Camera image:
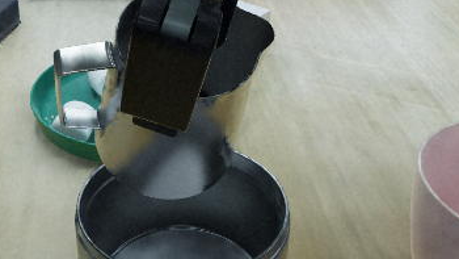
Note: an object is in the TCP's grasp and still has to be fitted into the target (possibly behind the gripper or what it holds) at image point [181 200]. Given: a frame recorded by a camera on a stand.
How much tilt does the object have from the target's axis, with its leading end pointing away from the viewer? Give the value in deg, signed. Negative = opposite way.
25
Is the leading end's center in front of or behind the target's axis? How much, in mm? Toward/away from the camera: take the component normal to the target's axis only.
30 mm behind
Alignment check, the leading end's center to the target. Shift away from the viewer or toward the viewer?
toward
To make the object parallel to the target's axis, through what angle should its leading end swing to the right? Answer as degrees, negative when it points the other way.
8
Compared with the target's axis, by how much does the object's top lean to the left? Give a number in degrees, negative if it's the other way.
-8
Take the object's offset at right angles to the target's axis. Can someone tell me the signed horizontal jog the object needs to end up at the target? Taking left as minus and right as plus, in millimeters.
+9 mm
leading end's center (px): [165, 134]
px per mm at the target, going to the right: 1.9
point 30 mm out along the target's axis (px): [181, 153]
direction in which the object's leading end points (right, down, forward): [-0.12, 0.65, 0.75]
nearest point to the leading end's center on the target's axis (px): [181, 166]
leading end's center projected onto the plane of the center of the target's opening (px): [165, 167]
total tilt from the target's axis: 26°
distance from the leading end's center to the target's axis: 31 mm
